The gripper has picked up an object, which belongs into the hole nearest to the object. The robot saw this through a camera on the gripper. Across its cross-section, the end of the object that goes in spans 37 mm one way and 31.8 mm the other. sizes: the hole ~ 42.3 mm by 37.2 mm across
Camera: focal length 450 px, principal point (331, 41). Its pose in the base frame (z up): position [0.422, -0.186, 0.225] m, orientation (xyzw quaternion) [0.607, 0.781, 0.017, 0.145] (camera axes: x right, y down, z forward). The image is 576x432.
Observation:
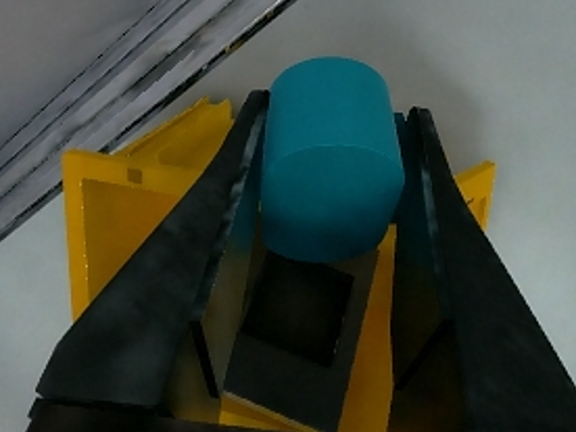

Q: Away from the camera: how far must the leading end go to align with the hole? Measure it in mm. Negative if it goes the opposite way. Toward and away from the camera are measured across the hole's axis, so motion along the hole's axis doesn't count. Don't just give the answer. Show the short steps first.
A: Leading end at (317, 217), hole at (297, 301)
Gap along the axis ≈ 64.3 mm
Pushed straight in, it lands at (308, 278)
Its miss has a component of 24.4 px away from the camera
Scale that way ≈ 2.43 px/mm
Offset = 24.4 / 2.43 = 10.0 mm
=> -10.0
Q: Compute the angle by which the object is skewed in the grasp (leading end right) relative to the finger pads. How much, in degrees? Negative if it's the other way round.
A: -1
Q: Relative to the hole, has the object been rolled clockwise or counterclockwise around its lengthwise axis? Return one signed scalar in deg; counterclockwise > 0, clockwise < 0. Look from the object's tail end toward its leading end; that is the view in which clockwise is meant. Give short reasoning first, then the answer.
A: Across its leading end, its midline runs from (296, 217) to (338, 218)
Matched to the hole, that would run from (298, 210) to (338, 224)
So it's rolled about 19° counterclockwise
=> 19
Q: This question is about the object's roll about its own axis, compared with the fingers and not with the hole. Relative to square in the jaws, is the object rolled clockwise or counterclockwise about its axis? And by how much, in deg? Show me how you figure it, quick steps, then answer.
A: Across its leading end, its midline runs from (296, 217) to (338, 218)
Square in the fingers, that would run from (296, 215) to (338, 220)
So it's rolled about 6° counterclockwise
=> 6 deg counterclockwise
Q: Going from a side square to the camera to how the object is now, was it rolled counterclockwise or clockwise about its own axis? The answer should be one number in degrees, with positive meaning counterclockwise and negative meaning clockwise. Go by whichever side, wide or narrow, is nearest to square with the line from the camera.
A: 10
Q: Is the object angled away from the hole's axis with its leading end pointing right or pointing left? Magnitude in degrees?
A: 1 deg left
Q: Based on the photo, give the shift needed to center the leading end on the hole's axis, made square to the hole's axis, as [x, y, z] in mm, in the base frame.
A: [5.3, -1.5, 9.1]
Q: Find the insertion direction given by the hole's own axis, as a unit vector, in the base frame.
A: [0.86, 0.00, -0.51]
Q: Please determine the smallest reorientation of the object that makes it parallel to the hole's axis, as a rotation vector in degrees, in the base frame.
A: [0, 4, 0]
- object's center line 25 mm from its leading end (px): (324, 178)
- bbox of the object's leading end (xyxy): [295, 178, 341, 263]
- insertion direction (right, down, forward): [-0.09, 0.71, 0.70]
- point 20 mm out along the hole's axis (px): (299, 287)
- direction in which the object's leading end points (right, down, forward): [-0.10, 0.76, 0.64]
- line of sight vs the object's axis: 29 deg
